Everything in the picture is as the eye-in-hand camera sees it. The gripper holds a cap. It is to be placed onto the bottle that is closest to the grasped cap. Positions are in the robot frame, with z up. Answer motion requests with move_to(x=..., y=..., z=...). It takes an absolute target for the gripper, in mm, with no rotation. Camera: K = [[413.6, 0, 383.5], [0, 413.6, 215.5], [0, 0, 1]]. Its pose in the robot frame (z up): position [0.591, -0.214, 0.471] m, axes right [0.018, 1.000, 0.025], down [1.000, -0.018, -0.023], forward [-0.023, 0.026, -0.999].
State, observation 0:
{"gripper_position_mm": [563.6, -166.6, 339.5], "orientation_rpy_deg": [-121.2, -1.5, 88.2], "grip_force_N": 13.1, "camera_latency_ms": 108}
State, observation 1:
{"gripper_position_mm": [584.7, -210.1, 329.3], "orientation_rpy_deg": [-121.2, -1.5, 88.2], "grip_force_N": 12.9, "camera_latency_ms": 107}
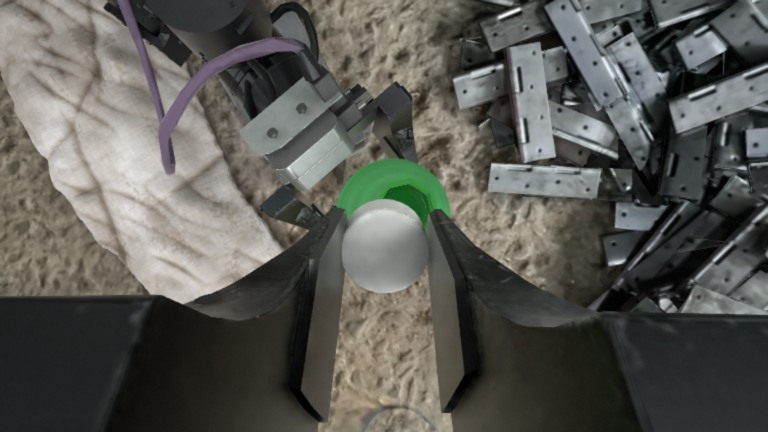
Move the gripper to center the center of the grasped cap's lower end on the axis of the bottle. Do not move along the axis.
move_to(x=573.9, y=-201.1, z=329.3)

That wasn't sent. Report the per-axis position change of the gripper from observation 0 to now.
[21.1, -43.5, -10.2]
